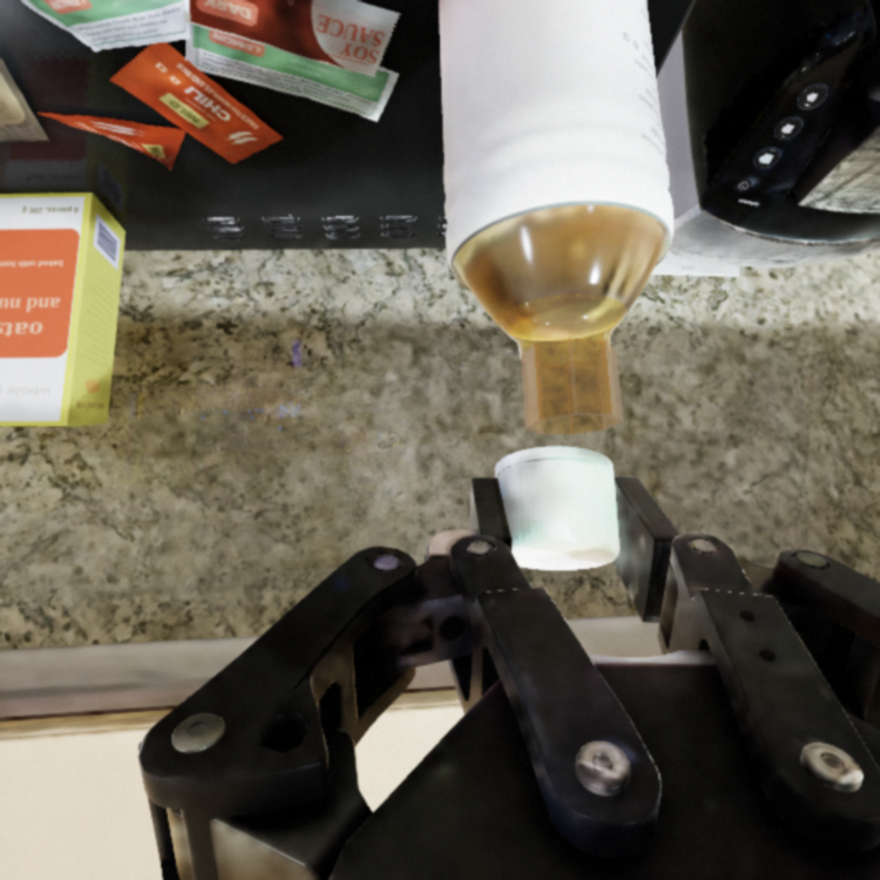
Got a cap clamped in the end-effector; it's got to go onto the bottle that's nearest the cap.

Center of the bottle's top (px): [573, 425]
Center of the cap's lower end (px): [552, 468]
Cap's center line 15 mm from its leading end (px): [554, 521]
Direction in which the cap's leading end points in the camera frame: [0.05, -0.91, 0.42]
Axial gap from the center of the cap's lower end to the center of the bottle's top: 12.4 mm
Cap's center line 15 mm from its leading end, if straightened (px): [557, 524]
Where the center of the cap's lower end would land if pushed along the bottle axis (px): [549, 424]

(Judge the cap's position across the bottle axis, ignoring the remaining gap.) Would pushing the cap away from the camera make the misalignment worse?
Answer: No

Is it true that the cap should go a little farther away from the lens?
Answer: Yes

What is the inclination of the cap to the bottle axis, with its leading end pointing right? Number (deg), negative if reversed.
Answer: 2.5

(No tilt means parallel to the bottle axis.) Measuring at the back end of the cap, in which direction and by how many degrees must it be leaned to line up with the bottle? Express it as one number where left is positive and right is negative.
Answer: -2.5°

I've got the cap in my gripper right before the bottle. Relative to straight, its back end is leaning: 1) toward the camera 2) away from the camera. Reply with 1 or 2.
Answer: 1

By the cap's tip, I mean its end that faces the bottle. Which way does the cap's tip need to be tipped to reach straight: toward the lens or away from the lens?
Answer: Toward the lens, by 13.8°.
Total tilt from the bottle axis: 14.0°
